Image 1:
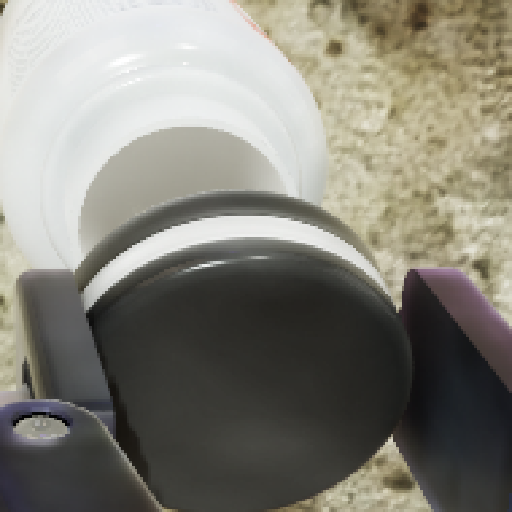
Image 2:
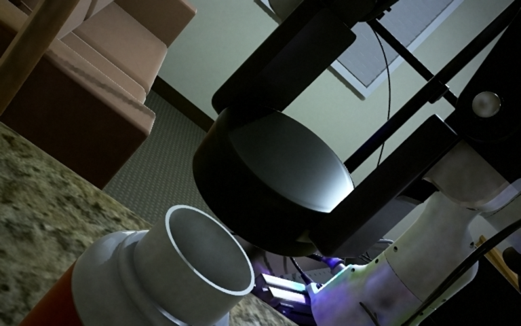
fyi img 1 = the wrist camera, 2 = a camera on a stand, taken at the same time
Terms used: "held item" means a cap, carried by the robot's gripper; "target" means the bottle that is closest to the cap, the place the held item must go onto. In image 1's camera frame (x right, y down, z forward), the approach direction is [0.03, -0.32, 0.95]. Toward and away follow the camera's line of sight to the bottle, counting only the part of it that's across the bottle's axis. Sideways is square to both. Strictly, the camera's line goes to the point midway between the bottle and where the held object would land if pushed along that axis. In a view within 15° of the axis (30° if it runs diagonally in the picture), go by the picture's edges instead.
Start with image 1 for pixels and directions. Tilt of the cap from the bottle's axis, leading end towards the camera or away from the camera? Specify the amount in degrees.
14° towards
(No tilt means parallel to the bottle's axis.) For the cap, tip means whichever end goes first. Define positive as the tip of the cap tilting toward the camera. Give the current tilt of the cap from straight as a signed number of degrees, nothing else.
14
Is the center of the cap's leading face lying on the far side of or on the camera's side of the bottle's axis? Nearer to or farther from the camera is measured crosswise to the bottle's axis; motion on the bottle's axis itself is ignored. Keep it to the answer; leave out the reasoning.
Far side
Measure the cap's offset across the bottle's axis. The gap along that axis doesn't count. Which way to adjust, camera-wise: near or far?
Near.
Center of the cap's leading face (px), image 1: (219, 321)
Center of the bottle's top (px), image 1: (184, 228)
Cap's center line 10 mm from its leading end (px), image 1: (232, 375)
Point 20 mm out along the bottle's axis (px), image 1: (207, 283)
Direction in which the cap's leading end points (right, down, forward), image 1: [0.02, -0.56, 0.83]
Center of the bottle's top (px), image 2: (211, 247)
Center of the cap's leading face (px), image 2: (261, 194)
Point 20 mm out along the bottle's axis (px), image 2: (260, 198)
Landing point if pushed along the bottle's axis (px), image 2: (205, 251)
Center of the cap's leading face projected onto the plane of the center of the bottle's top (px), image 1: (192, 255)
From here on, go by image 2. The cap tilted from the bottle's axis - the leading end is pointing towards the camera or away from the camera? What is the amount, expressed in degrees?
14° away
